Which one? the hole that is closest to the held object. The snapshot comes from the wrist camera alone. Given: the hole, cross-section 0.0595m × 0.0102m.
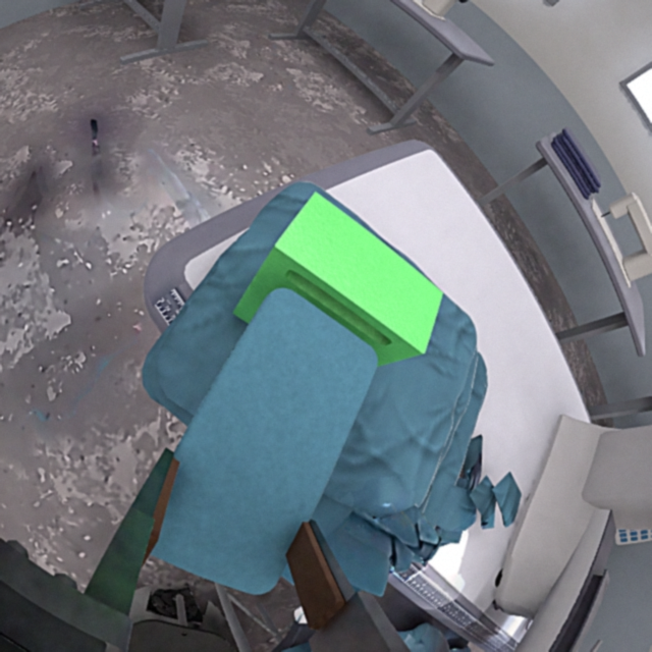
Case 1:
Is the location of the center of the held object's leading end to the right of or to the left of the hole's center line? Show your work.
Leading end at (329, 321), hole at (340, 309)
Gap along the axis ≈ 8.9 mm
Pushed straight in, it lands at (337, 305)
Its miss has a component of 4.2 px left
Scale that way ≈ 2.2 px/mm
Offset = 4.2 / 2.2 = 1.9 mm
Answer: left
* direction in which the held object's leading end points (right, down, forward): [0.41, -0.80, 0.45]
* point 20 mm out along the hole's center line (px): (322, 345)
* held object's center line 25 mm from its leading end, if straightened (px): (304, 369)
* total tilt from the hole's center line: 0 degrees
